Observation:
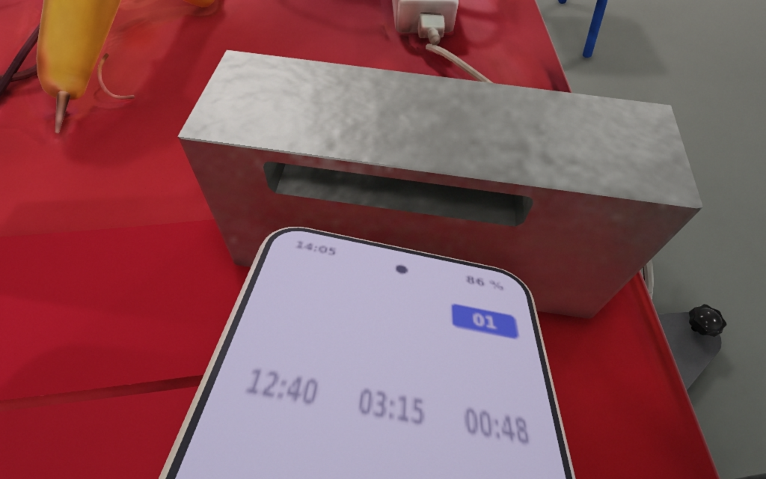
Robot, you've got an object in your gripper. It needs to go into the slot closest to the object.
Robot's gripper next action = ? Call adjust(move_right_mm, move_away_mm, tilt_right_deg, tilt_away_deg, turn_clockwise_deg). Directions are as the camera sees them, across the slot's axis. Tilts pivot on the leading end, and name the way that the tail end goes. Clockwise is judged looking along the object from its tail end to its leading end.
adjust(-4.3, -6.0, -2, 16, -8)

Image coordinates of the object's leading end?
(399, 257)

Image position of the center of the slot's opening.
(395, 194)

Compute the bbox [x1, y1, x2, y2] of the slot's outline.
[261, 160, 536, 227]

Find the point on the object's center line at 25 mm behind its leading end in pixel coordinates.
(394, 320)

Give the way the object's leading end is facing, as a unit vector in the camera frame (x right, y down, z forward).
[0.08, -0.64, 0.77]

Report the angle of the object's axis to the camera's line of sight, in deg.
42

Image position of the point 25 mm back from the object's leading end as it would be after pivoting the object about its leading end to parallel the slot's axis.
(388, 333)

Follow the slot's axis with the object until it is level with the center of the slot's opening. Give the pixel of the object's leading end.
(406, 208)

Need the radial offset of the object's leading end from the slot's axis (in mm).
7.3
